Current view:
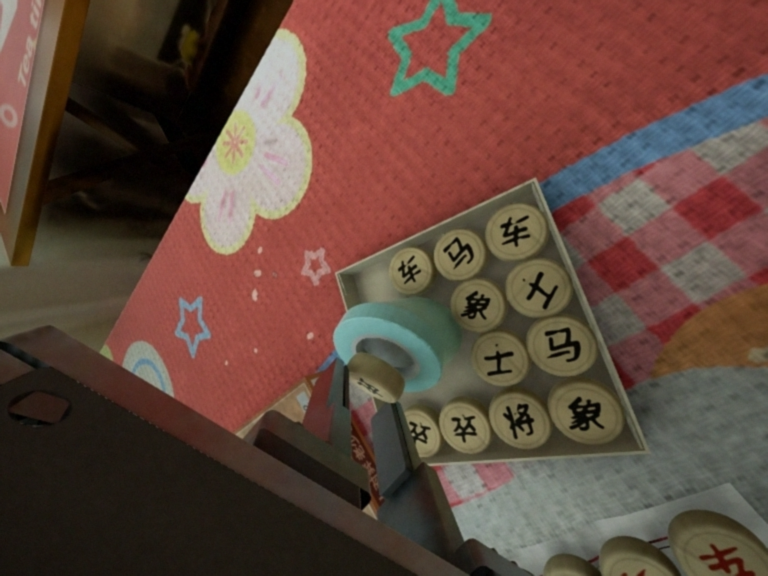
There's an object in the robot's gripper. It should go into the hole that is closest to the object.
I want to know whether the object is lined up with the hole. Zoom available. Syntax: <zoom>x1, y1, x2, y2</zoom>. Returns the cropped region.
<zoom>350, 310, 450, 410</zoom>
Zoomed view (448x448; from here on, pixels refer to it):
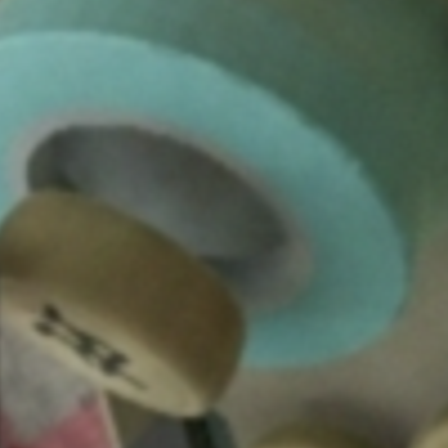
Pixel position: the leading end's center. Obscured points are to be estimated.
(138,256)
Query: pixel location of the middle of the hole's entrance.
(154,218)
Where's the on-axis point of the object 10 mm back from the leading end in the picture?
(91,340)
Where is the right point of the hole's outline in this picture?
(285,276)
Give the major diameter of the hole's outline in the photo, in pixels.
282 px
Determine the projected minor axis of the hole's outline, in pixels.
151 px
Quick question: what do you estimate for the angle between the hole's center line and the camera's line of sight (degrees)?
58°
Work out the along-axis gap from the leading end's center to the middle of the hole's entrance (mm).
5.2 mm
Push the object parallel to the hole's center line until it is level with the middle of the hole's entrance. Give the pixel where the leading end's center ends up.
(155,217)
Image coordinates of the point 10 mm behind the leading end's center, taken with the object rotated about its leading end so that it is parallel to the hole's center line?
(103,338)
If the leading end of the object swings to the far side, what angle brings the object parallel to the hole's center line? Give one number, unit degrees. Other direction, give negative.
+14
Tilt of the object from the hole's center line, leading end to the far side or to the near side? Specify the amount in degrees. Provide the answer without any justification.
Near side, 14°
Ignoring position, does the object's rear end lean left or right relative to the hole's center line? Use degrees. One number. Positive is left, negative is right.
+6
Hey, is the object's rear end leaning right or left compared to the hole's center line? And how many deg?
Left, 6°
